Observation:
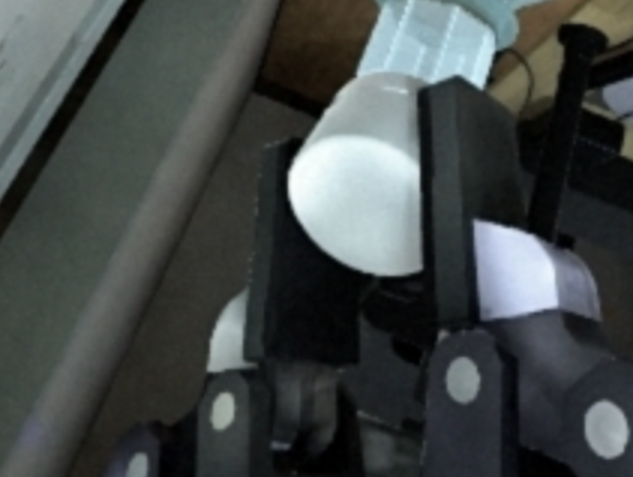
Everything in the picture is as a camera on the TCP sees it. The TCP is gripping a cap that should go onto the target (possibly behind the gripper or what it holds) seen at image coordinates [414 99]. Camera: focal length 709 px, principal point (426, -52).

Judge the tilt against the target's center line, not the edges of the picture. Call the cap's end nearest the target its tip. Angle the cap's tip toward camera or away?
toward
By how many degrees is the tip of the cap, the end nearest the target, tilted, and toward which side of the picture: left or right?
7° to the right
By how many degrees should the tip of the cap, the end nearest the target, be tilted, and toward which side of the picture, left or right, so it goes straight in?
7° to the left
